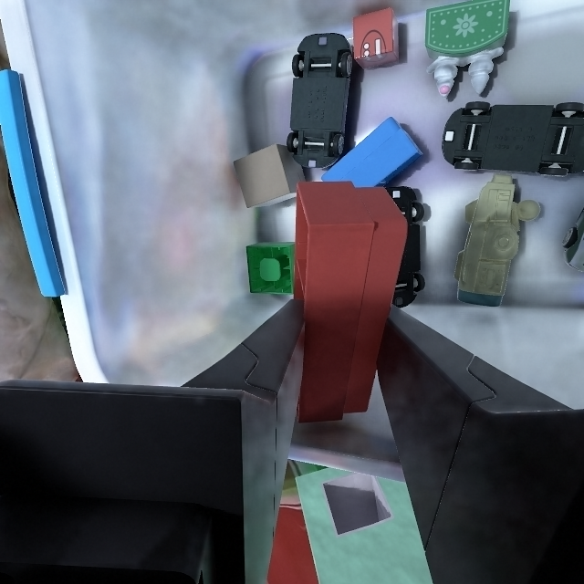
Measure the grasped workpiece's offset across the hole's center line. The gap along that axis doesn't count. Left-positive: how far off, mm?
3.1 mm
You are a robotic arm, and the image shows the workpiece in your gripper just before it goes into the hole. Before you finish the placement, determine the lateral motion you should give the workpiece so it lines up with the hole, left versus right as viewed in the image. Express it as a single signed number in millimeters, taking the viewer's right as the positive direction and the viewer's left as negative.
+3.1 mm
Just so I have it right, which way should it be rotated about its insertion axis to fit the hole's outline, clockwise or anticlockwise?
Anticlockwise
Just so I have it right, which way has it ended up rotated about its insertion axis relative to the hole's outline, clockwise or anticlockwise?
Clockwise
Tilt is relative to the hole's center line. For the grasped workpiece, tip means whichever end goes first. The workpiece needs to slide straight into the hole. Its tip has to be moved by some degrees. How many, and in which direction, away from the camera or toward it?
10 degrees, toward the camera.
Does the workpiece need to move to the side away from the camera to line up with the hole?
Yes
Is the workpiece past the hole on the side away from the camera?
No
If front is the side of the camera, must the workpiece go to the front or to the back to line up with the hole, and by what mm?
To the back, 6.8 mm.
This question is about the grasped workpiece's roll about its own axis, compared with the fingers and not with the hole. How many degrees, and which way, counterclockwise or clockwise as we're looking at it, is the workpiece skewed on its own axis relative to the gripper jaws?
8 degrees counterclockwise
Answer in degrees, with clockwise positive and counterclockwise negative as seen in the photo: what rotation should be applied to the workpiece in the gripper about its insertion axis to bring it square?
+8°
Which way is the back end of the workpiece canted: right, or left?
It's canted right.
